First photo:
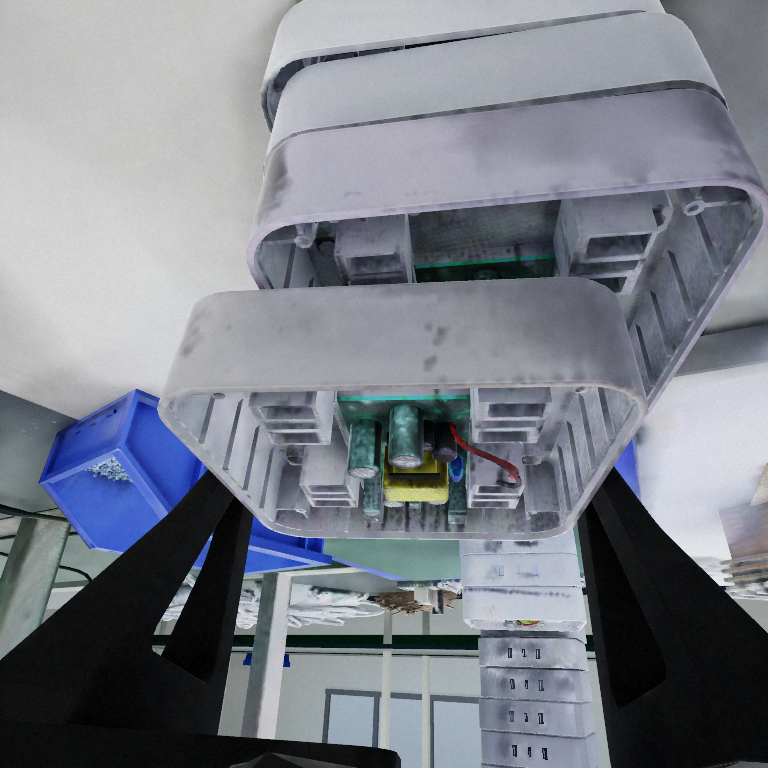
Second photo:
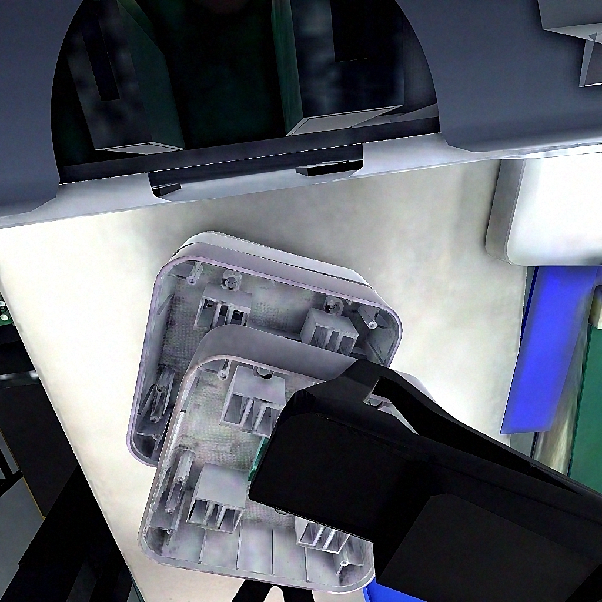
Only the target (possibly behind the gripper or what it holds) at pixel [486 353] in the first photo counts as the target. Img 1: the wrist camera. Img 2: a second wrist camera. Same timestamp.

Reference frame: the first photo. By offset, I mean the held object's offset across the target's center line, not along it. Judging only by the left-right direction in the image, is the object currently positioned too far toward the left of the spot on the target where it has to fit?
Yes
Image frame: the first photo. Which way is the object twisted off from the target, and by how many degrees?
Clockwise, 2.7°
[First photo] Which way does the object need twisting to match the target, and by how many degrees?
Counterclockwise, 2.7°
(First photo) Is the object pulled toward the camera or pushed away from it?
pushed
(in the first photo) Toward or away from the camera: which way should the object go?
Toward the camera
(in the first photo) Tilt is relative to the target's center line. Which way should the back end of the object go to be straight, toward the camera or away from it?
Away from the camera, by 2.8°.
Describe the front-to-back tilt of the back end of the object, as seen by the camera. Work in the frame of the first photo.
Leaning toward the camera
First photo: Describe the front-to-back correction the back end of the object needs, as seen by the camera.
Leaning away from the camera
